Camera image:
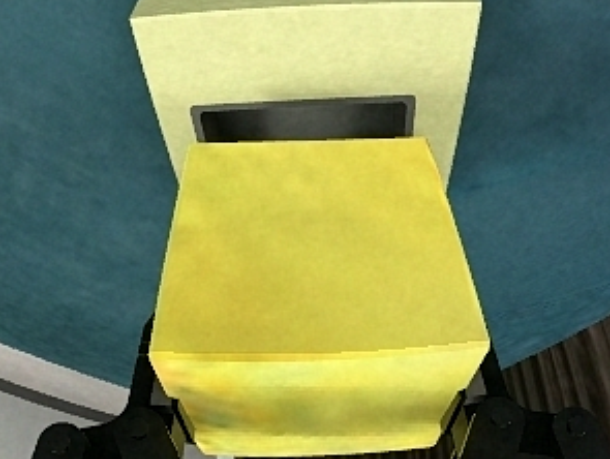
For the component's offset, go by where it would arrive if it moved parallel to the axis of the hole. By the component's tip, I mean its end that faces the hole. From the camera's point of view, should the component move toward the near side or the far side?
Toward the far side.

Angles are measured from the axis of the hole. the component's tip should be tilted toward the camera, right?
yes

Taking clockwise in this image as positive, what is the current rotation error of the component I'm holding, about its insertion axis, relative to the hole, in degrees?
+2°
